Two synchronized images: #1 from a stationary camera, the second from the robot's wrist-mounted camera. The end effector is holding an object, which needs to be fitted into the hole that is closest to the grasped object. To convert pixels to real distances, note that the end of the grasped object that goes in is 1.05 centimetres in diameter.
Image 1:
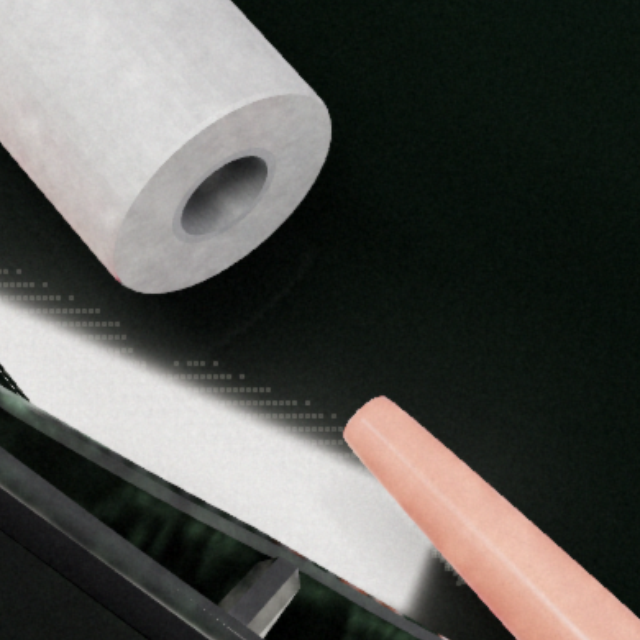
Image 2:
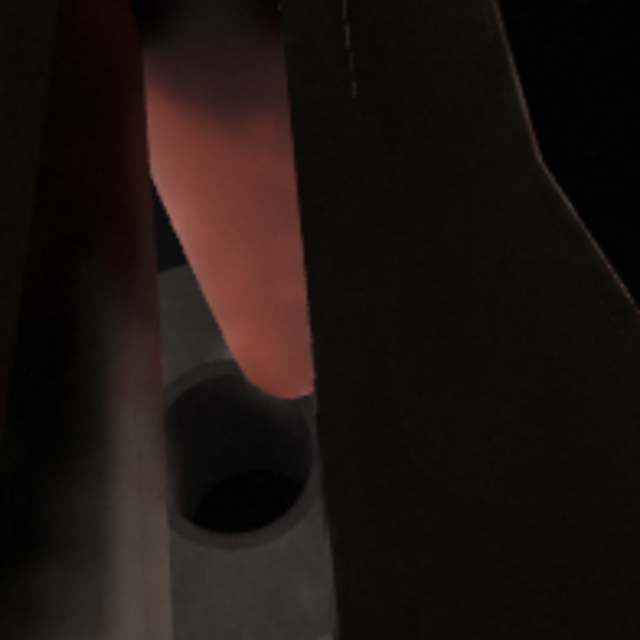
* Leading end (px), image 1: (358, 411)
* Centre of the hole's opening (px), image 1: (224, 196)
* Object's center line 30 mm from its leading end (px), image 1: (556, 612)
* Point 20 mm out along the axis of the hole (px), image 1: (337, 324)
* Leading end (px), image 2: (290, 354)
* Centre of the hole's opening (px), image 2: (232, 453)
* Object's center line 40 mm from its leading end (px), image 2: (241, 91)
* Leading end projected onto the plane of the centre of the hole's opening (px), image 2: (305, 444)
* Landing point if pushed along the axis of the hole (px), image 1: (202, 231)
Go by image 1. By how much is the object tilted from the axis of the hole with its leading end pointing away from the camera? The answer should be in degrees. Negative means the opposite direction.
-4
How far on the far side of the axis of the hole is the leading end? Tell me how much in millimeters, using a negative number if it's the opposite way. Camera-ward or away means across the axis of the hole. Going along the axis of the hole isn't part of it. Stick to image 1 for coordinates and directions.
3.0
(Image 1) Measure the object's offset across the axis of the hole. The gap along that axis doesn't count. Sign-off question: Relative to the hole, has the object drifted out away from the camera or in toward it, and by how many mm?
Out away from the camera, 3.0 mm
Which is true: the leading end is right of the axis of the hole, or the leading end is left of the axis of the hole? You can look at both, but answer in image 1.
Left
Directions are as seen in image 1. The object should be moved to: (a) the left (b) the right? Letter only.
b
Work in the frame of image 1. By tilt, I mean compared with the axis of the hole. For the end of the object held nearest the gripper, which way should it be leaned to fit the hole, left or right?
left
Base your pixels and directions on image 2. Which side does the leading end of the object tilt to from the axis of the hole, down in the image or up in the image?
Down
